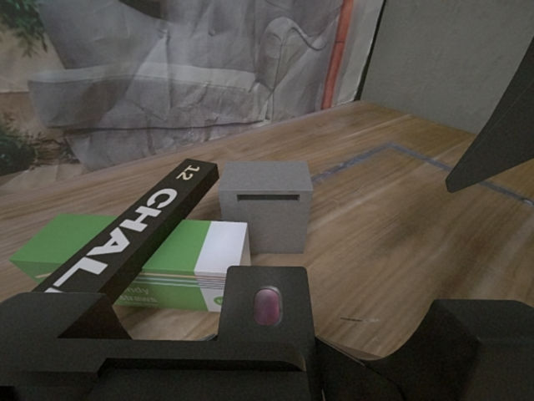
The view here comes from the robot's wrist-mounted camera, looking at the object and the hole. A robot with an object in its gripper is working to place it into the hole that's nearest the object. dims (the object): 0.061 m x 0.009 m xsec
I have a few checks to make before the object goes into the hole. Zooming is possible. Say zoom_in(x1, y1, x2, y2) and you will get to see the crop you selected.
zoom_in(190, 151, 440, 401)
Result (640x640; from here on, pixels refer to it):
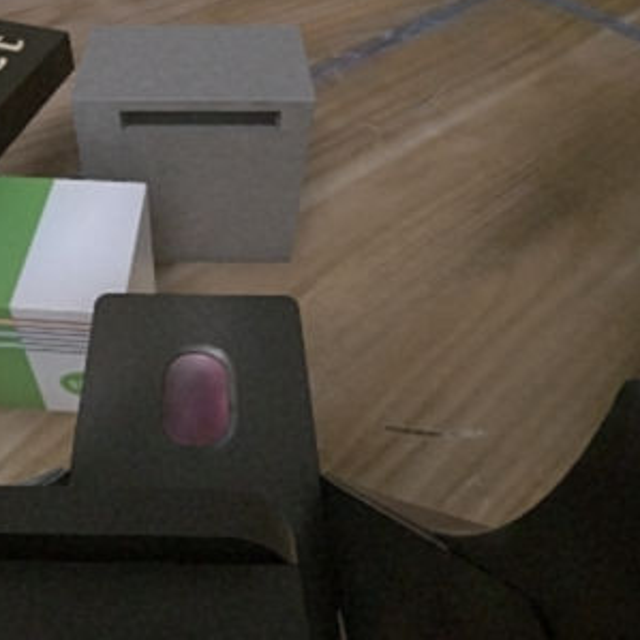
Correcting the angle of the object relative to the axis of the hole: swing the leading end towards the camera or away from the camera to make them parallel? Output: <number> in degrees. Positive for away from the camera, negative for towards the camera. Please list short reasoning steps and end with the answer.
If it were straight, the object would be seen about 57° from end-on
It's seen about 60° from end-on
Its back end leans 60 - 57 = 3° away from the camera, so its leading end points towards the camera
=> 3
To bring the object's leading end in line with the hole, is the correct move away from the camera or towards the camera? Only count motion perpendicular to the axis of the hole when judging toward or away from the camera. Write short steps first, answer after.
Leading end at (196, 301), hole at (200, 121)
Gap along the axis ≈ 74.5 mm
Pushed straight in, it lands at (199, 139)
Its miss has a component of 17.8 px away from the camera
Scale that way ≈ 1.9 px/mm
Offset = 17.8 / 1.9 = 9.4 mm
=> Towards
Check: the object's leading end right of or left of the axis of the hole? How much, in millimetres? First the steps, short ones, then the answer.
Leading end at (196, 301), hole at (200, 121)
Gap along the axis ≈ 74.5 mm
Pushed straight in, it lands at (199, 139)
Its miss has a component of 0.5 px left
Scale that way ≈ 2.5 px/mm
Offset = 0.5 / 2.5 = 0.2 mm
=> 0.2 mm left
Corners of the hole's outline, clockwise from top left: (119, 110), (281, 111), (278, 132), (121, 132)
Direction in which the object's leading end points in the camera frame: [0.01, -0.69, 0.72]
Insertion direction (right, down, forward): [0.01, -0.65, 0.76]
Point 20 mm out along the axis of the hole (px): (199, 156)
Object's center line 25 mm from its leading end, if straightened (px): (195, 381)
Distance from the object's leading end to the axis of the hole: 9.4 mm
